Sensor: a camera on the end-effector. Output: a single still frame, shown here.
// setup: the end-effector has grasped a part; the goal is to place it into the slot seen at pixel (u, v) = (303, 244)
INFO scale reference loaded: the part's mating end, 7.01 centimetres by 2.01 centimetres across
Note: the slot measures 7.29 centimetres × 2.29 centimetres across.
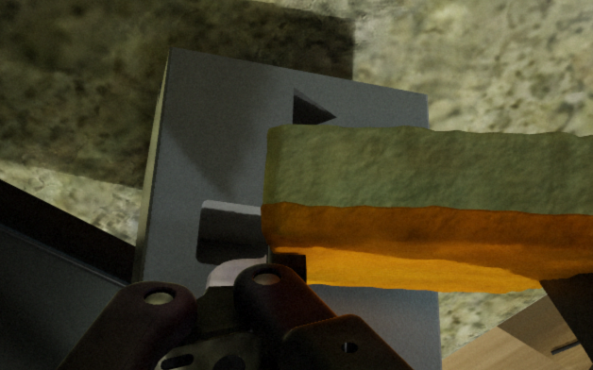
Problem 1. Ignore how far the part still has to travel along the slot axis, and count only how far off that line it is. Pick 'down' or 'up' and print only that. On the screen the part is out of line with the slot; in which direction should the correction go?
up

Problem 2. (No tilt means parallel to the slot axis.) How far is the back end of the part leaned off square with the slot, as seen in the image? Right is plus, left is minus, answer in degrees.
-17°

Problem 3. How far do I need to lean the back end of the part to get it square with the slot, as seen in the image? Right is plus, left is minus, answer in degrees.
17°

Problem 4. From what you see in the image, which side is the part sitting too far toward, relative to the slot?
The right

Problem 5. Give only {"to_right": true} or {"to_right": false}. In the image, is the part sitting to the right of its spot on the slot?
{"to_right": true}

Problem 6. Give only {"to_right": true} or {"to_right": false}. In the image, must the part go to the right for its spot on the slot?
{"to_right": false}

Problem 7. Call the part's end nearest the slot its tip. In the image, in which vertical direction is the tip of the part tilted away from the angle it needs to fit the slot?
Up

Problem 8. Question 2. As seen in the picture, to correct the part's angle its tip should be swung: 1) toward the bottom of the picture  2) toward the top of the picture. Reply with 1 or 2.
1
